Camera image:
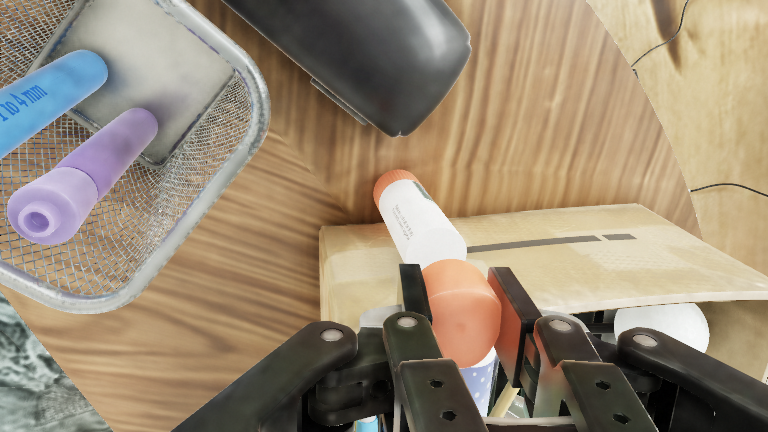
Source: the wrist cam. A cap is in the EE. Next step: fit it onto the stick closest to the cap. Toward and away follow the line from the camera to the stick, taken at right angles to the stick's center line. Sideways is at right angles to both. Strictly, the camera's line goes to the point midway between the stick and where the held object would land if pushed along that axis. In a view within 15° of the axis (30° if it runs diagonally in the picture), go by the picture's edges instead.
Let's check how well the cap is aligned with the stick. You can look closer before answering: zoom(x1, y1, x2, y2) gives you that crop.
zoom(350, 160, 530, 340)
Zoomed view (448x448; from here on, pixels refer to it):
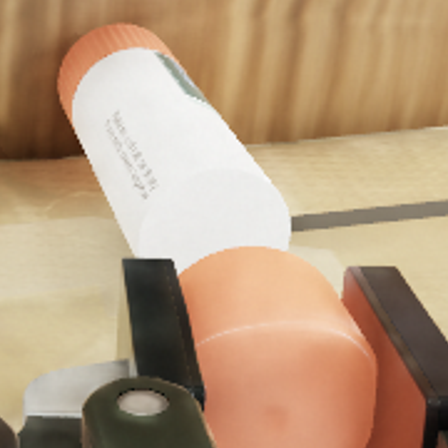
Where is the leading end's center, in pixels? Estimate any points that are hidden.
(248, 339)
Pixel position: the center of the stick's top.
(215, 240)
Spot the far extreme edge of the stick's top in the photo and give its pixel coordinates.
(248, 298)
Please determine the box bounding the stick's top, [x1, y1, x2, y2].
[137, 167, 290, 309]
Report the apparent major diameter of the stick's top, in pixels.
159 px
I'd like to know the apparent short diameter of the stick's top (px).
135 px
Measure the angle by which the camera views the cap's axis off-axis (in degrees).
24°
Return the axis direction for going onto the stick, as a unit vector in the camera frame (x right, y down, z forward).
[-0.18, -0.38, 0.91]
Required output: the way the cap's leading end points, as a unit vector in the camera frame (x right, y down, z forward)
[-0.01, -0.23, 0.97]
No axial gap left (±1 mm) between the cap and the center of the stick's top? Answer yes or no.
no
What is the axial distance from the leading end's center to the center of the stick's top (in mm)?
33.5 mm
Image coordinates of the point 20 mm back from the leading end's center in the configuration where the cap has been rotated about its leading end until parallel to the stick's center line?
(296, 423)
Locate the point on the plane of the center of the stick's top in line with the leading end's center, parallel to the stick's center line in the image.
(186, 233)
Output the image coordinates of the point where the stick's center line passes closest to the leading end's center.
(280, 347)
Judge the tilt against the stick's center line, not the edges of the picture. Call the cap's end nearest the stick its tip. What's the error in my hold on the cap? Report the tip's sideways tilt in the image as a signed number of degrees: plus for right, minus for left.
4°
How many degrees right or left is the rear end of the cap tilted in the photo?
4° left.
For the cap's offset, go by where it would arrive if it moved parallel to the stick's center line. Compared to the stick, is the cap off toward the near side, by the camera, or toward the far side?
Toward the near side, 4.0 mm.
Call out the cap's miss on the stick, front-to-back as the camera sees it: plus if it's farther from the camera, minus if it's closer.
-4.0 mm
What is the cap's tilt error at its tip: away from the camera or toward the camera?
The tip is off by 13° away from the camera.
